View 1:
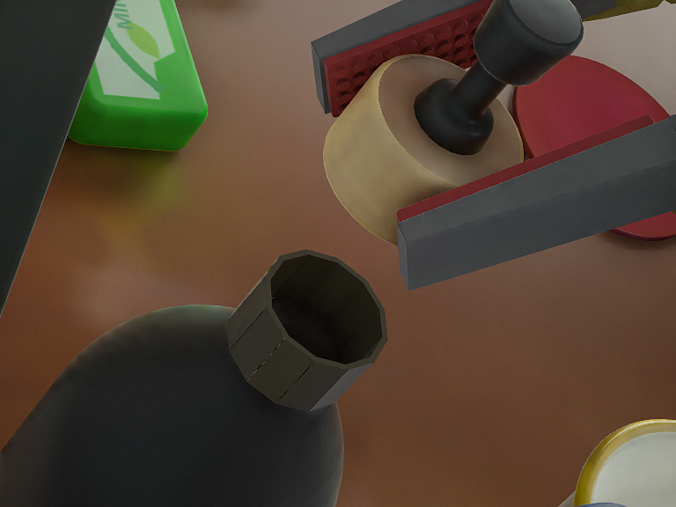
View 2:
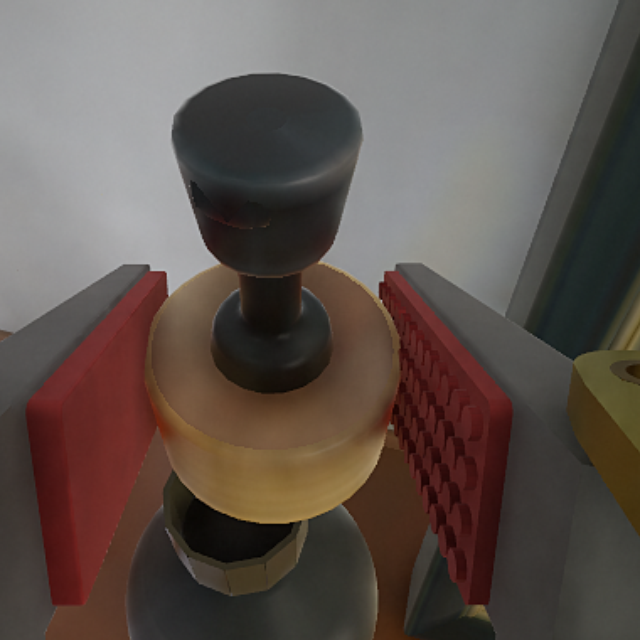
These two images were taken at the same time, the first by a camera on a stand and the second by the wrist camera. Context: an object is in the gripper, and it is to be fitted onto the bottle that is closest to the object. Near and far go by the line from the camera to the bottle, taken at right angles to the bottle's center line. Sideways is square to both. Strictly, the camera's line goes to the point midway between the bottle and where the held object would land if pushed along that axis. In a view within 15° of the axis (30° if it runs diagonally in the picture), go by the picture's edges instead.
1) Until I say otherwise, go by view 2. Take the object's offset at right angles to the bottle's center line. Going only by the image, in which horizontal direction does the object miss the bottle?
Rightward
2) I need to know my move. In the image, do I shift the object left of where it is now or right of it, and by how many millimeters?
Left of it, 9.1 mm
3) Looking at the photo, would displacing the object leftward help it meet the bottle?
Yes
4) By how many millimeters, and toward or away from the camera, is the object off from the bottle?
3.0 mm toward the camera.
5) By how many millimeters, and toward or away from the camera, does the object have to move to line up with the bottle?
3.0 mm away from the camera.
